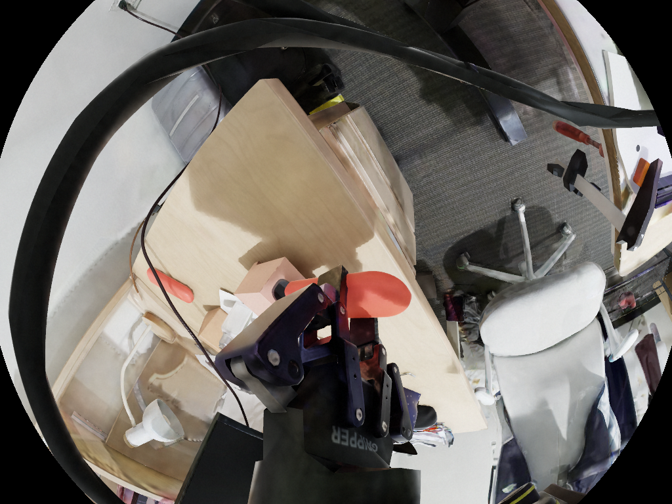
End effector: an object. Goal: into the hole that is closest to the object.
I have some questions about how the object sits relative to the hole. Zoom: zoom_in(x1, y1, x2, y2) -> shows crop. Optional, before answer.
zoom_in(250, 220, 450, 420)
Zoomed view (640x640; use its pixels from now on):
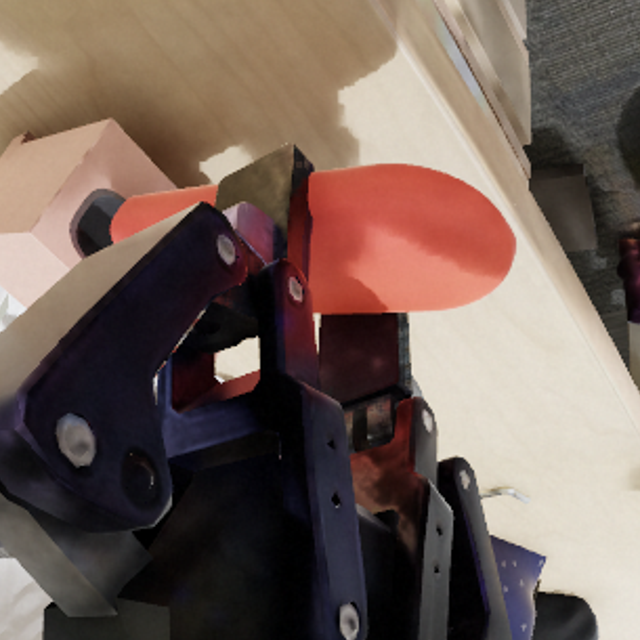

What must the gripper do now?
Move the object 1.8 mm to the near side. Then guide it straight in.

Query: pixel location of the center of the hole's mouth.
(134, 258)

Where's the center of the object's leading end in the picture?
(164, 255)

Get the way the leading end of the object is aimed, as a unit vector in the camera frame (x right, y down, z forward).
[-0.70, 0.17, 0.69]

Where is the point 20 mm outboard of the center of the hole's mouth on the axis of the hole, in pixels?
(175, 257)

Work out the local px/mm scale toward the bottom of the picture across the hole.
3.3

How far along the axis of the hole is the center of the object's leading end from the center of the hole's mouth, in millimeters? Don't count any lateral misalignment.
12.6 mm

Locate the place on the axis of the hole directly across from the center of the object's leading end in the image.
(159, 257)

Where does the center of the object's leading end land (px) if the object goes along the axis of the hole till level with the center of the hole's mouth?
(139, 255)

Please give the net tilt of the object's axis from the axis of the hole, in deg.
1 deg
